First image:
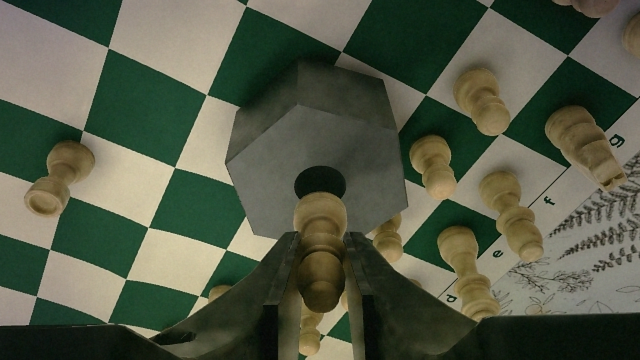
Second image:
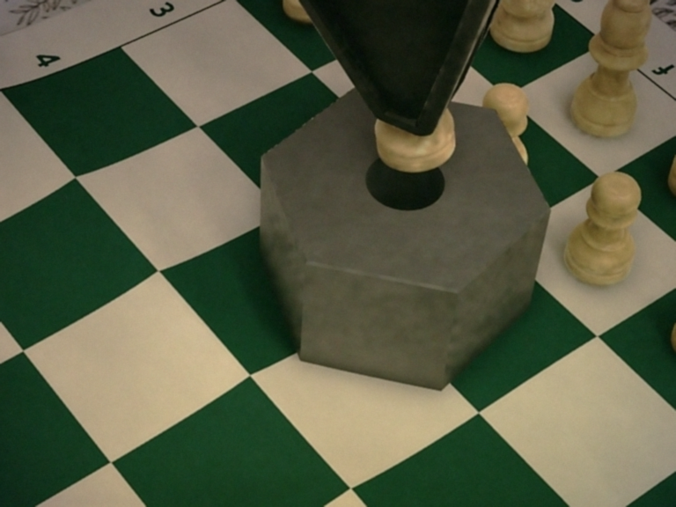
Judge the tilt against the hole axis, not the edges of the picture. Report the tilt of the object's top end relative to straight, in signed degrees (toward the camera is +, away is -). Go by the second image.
-2°
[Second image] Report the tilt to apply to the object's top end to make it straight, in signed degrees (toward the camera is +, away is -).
+2°
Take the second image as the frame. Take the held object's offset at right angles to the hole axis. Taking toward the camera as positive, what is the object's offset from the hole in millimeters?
0.8 mm
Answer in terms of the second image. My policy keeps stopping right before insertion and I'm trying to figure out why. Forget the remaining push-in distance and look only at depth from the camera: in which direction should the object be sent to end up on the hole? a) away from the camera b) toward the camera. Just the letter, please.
a
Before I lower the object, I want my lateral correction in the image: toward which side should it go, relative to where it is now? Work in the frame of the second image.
The left.
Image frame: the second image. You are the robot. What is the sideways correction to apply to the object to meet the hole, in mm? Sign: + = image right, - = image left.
-1.5 mm
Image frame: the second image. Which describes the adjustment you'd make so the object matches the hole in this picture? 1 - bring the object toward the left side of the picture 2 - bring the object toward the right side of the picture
1
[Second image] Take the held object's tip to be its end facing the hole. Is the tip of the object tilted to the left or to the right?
The tip is tilted to the right.
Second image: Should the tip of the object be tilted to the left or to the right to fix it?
The tip should be tilted to the left.
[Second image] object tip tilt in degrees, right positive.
9
